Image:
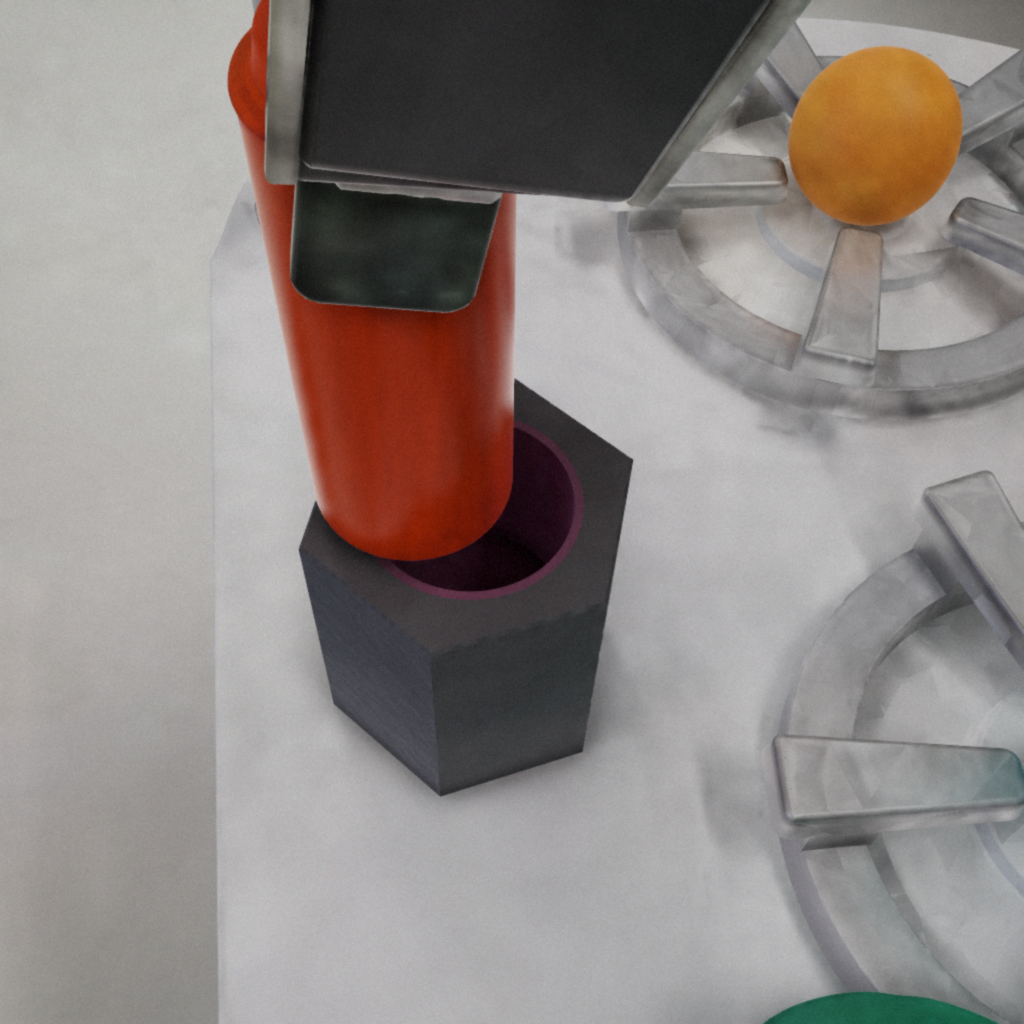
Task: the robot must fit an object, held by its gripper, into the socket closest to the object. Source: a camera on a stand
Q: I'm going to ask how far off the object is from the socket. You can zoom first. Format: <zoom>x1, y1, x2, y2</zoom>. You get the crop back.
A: <zoom>170, 280, 690, 800</zoom>
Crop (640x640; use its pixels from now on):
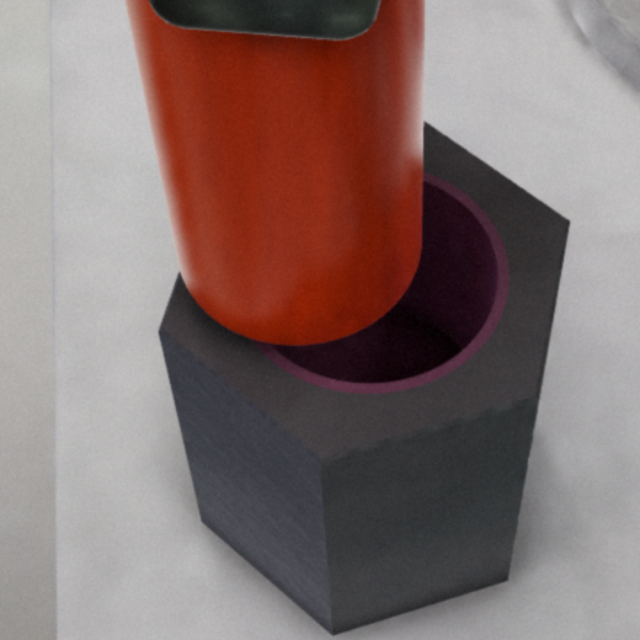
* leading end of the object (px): (300, 244)
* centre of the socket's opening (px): (369, 272)
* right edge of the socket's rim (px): (497, 266)
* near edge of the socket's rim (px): (376, 383)
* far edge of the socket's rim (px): (363, 171)
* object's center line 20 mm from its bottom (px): (292, 156)
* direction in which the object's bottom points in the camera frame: [-0.01, 0.56, 0.83]
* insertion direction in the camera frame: [-0.02, 0.56, 0.83]
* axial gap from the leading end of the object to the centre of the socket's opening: 3 mm
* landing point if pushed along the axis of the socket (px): (301, 255)
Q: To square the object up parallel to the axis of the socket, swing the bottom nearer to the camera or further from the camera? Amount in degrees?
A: 0°
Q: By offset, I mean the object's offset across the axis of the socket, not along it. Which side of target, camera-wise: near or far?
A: Far.
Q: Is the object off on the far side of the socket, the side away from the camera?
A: Yes
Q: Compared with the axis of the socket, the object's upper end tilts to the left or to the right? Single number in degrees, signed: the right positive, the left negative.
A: -1
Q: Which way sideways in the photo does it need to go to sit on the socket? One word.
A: right
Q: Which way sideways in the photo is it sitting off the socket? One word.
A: left
